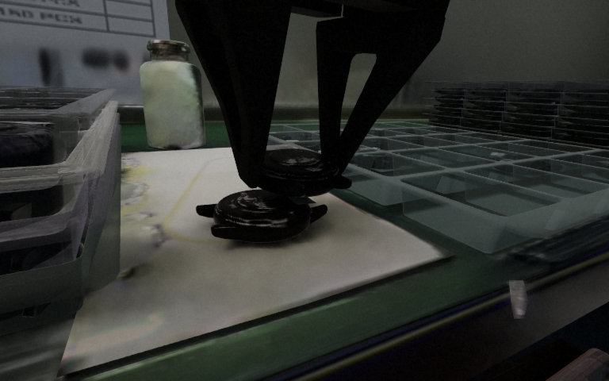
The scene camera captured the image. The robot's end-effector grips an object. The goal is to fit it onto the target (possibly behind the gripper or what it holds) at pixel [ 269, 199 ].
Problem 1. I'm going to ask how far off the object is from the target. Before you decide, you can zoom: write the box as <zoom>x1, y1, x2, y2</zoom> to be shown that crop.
<zoom>220, 50, 420, 250</zoom>
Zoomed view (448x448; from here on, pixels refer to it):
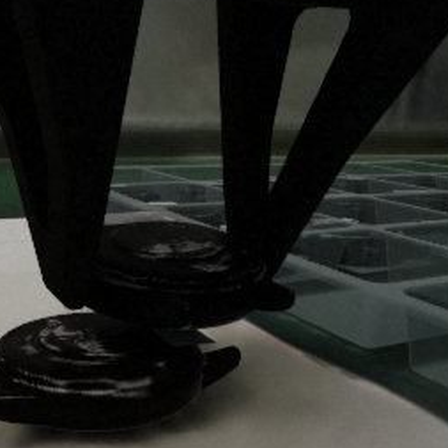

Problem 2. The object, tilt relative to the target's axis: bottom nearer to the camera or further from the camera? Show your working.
Bottom at [163, 291]
10 mm back along its center line: [167, 248]
If it were straight, that would be at [164, 246]
The difference has a component of 1.1 px nearer to the camera
At about 1.02 px/mm, that's 1.1 / 1.02 = 1.1 mm
Its top leans asin(1.1 / 10) = 6° that way, so its bottom points further from the camera
So: further

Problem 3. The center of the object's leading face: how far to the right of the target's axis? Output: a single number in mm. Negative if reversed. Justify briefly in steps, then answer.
Bottom at [163, 291], target at [110, 334]
Gap along the axis ≈ 6.3 mm
Pushed straight on, it lands at [162, 318]
Its miss has a component of 51.5 px to the right
Scale that way ≈ 4.62 px/mm
Offset = 51.5 / 4.62 = 11.1 mm
So: 11.1

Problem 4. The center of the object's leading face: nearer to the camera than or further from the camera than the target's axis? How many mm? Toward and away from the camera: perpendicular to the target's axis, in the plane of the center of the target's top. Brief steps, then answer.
Bottom at [163, 291], target at [110, 334]
Gap along the axis ≈ 6.3 mm
Pushed straight on, it lands at [162, 318]
Its miss has a component of 16.5 px further from the camera
Scale that way ≈ 1.51 px/mm
Offset = 16.5 / 1.51 = 10.9 mm
So: further, 10.9 mm

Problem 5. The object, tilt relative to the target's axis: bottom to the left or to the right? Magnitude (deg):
left, 4 degrees

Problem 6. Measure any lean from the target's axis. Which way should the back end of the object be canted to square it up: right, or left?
It should be canted left.

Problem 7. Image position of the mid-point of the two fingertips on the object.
[164, 285]

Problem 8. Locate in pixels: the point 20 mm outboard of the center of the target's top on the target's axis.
[111, 239]

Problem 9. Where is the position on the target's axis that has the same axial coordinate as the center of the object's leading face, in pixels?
[110, 305]
